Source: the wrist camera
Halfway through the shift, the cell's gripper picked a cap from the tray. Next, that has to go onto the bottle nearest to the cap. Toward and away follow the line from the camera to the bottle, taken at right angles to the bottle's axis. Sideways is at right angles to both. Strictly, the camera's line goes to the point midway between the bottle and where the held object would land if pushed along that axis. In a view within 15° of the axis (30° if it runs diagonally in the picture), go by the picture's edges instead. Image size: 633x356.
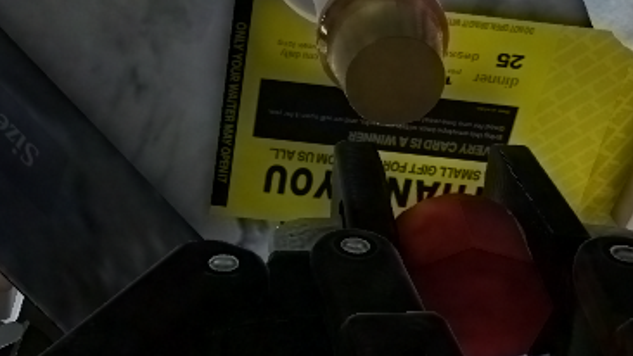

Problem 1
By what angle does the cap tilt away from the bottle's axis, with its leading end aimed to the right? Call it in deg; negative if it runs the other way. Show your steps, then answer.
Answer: Leading end at (451, 254)
10 mm back along its center line: (464, 293)
If it were straight, that would be at (464, 294)
The difference has a component of 0.3 px to the right
At about 6.73 px/mm, that's 0.3 / 6.73 = 0.0 mm
Its tail end leans asin(0.0 / 10) = 0° that way
Answer: 0

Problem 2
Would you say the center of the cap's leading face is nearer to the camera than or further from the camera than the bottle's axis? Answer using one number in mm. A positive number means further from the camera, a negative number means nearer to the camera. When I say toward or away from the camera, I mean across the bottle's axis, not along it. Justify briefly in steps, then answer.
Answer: Leading end at (451, 254), bottle at (395, 82)
Gap along the axis ≈ 29.1 mm
Pushed straight on, it lands at (423, 161)
Its miss has a component of 84.2 px further from the camera
Scale that way ≈ 4.68 px/mm
Offset = 84.2 / 4.68 = 18.0 mm
Answer: 18.0

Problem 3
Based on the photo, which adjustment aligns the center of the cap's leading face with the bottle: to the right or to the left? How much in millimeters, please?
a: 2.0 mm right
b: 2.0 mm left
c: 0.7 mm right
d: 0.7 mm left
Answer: d

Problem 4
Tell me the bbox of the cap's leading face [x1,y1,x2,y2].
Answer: [379, 193, 525, 311]

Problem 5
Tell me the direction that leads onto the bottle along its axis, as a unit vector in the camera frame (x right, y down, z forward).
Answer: [0.04, -0.48, 0.87]

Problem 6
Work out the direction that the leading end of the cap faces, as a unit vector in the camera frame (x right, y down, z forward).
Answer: [0.04, -0.48, 0.88]

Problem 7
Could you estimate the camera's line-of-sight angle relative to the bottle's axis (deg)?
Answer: 27
